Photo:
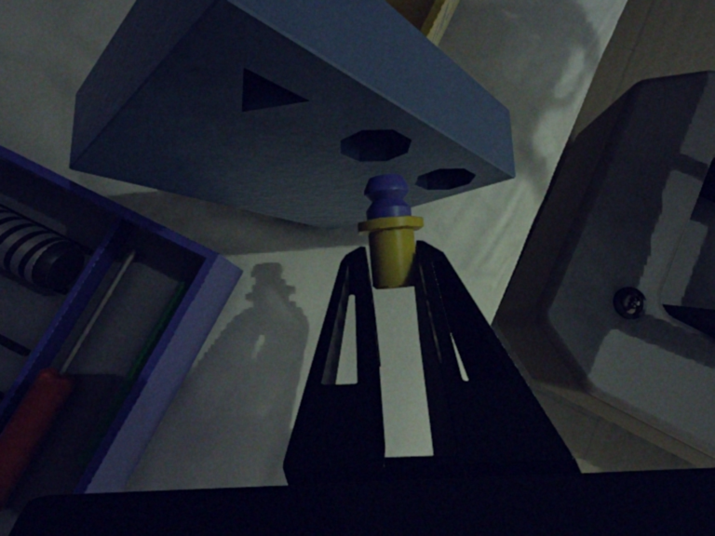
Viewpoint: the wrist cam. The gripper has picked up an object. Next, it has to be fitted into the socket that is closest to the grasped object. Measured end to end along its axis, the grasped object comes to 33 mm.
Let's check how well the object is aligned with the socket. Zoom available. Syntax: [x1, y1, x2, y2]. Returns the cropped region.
[300, 60, 540, 300]
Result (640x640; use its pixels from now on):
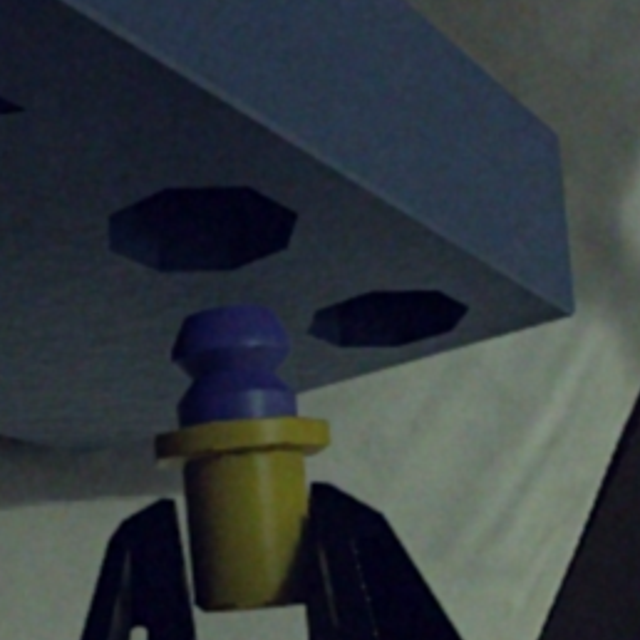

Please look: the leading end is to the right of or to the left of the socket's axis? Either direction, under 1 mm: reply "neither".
right

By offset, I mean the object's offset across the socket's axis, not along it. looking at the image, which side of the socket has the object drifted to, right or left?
right

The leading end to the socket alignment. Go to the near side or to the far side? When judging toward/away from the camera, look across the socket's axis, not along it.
near side

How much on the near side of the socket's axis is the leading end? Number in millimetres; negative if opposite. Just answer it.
-6.4

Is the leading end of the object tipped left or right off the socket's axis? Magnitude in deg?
left, 3°

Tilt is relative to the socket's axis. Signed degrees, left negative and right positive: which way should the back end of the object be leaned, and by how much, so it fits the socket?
-3°

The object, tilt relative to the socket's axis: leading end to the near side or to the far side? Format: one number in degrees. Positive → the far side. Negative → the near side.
-8
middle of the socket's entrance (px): (200, 232)
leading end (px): (228, 317)
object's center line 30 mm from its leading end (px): (252, 582)
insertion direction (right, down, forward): [-0.03, -0.99, 0.17]
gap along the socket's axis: 7.2 mm
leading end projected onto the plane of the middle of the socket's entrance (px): (226, 257)
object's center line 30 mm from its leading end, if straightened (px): (238, 580)
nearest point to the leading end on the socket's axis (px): (203, 295)
